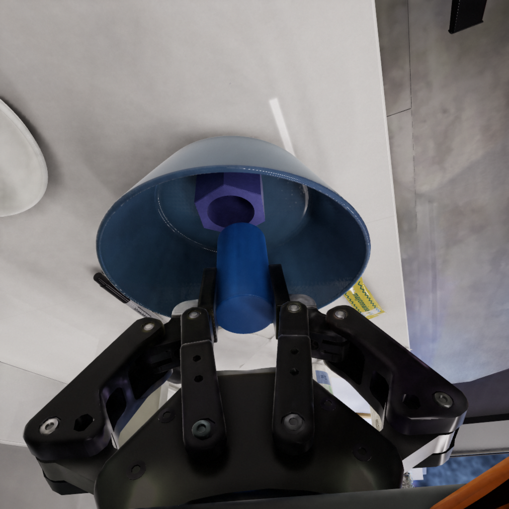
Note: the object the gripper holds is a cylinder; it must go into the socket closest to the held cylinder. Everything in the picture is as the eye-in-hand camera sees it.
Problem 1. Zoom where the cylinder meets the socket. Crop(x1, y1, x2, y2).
crop(90, 130, 330, 370)
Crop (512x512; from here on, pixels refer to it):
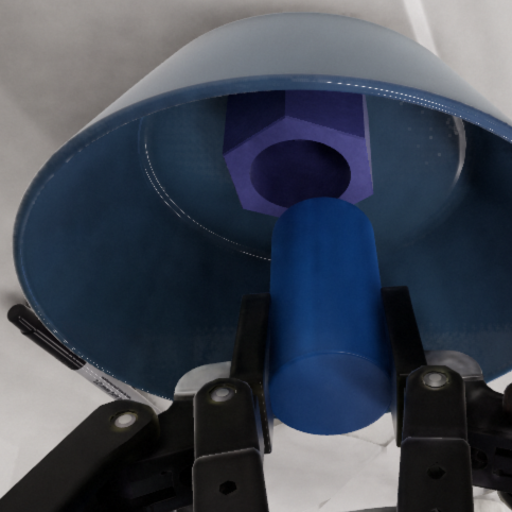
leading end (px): x=323, y=238
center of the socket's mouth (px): x=300, y=176
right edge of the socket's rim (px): x=350, y=176
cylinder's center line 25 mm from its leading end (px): x=325, y=295
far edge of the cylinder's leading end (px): x=322, y=277
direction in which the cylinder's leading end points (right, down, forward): [-0.06, -0.64, 0.77]
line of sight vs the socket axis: 47 degrees
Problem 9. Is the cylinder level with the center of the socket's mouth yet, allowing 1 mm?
no
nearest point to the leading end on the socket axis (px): x=300, y=226
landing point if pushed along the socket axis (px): x=322, y=188
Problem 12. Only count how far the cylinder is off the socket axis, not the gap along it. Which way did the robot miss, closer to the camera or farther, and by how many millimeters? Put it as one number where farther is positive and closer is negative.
+5.4 mm
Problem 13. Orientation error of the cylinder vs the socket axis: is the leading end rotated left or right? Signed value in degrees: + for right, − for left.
-1
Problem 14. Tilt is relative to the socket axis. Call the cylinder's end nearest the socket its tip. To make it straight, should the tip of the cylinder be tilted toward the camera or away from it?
The tip should be tilted 14° toward the camera.
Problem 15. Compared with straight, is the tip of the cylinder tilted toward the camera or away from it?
The tip is tilted 14° away from the camera.
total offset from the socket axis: 8.6 mm
